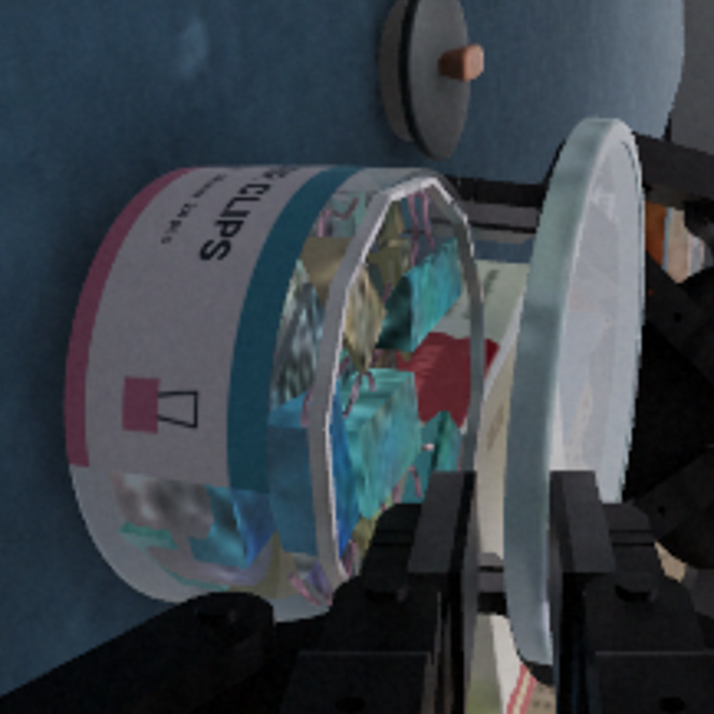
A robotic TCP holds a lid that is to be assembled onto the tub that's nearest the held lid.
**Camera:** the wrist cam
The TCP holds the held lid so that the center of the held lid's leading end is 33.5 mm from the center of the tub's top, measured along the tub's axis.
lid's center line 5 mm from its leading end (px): [599, 393]

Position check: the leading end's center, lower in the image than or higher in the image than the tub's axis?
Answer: higher
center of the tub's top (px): [422, 407]
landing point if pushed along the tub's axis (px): [406, 377]
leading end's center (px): [573, 390]
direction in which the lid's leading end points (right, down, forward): [-0.96, -0.13, 0.27]
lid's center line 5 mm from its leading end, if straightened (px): [599, 393]
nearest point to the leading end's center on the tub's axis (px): [581, 422]

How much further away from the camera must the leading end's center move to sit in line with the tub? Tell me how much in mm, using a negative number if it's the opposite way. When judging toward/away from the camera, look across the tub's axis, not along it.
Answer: 10.8

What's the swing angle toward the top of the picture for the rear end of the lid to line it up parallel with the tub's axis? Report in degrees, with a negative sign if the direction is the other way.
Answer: 1

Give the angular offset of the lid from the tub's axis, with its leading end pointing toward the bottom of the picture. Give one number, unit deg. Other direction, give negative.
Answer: -1
